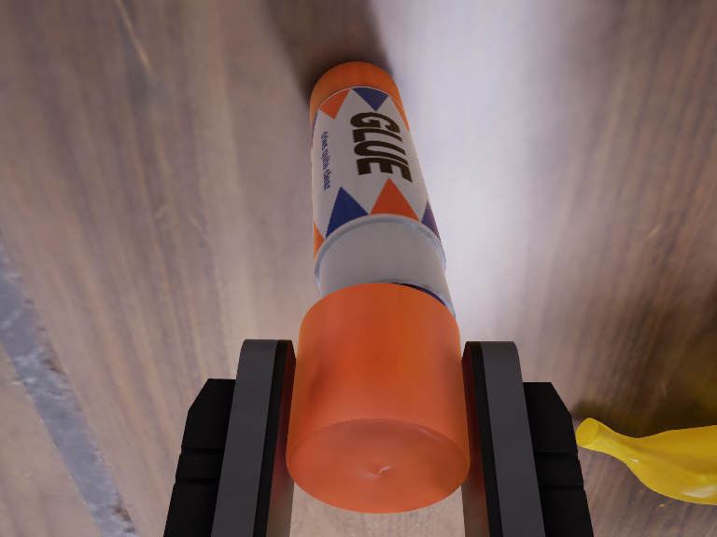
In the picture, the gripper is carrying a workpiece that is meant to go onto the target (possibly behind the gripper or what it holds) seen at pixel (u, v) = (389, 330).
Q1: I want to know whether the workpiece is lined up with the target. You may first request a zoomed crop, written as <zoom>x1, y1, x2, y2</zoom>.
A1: <zoom>180, 177, 540, 537</zoom>
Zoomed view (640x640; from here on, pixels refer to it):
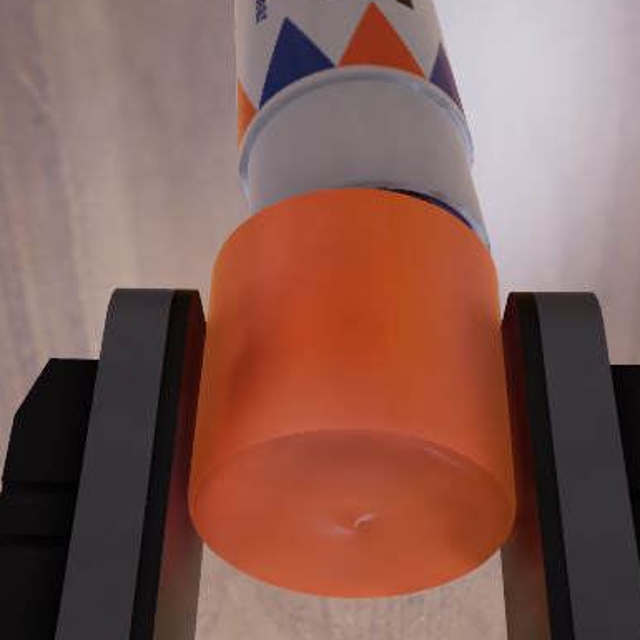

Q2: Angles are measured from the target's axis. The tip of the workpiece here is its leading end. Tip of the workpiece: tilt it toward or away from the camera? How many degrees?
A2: Away, 3°

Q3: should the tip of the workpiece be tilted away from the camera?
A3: yes

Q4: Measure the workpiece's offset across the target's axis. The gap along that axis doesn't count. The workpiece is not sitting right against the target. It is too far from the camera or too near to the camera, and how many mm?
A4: Too near to the camera, by 5.4 mm.

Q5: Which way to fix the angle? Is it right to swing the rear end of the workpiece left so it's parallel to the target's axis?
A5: no

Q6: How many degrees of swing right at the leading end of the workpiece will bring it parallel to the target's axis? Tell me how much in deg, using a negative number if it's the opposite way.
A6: -6
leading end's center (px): (354, 289)
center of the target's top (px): (372, 273)
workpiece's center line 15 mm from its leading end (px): (352, 421)
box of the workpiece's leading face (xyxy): [211, 187, 497, 376]
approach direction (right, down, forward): [-0.07, -0.63, 0.77]
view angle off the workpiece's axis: 49°
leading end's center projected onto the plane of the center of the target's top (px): (347, 238)
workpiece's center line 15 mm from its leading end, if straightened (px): (370, 415)
